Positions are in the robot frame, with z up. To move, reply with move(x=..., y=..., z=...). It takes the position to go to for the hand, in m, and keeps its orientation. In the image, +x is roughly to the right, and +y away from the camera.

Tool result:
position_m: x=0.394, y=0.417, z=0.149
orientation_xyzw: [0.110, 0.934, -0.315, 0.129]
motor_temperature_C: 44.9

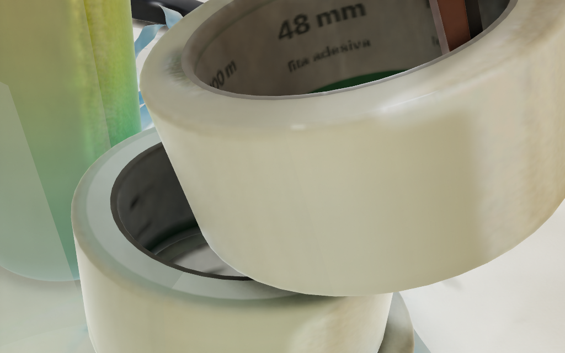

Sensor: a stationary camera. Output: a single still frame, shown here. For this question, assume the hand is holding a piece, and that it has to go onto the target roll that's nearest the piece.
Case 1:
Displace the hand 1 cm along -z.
move(x=0.394, y=0.417, z=0.139)

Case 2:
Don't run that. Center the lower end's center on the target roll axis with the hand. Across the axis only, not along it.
move(x=0.356, y=0.427, z=0.149)
